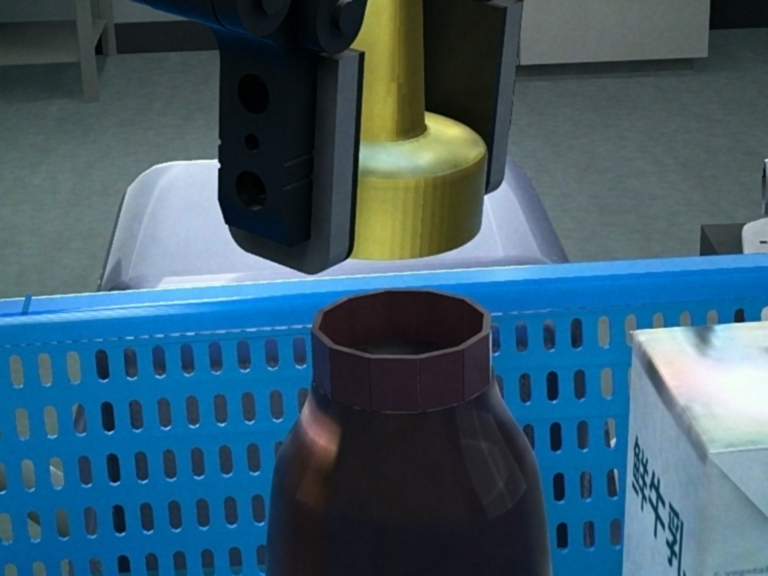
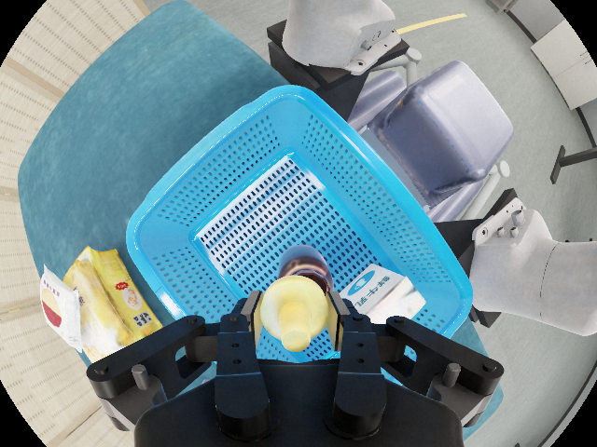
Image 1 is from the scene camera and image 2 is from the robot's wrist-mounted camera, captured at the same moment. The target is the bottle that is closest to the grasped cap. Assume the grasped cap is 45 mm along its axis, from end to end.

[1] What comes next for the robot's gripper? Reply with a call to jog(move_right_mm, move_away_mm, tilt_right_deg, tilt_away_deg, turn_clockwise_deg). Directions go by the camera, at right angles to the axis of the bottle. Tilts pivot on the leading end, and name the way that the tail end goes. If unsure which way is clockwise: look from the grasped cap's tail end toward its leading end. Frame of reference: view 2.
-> jog(9.6, 0.5, -1, -5, 0)
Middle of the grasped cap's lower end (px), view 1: (369, 217)
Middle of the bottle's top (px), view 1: (401, 321)
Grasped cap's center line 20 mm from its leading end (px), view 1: (375, 109)
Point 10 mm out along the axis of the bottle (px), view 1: (400, 271)
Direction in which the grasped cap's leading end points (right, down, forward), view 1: [-0.05, 0.91, 0.40]
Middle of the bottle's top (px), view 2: (307, 294)
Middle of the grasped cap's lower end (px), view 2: (294, 305)
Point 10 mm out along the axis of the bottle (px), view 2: (308, 298)
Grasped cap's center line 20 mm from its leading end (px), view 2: (294, 318)
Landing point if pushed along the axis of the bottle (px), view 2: (294, 295)
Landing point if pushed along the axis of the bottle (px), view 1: (373, 339)
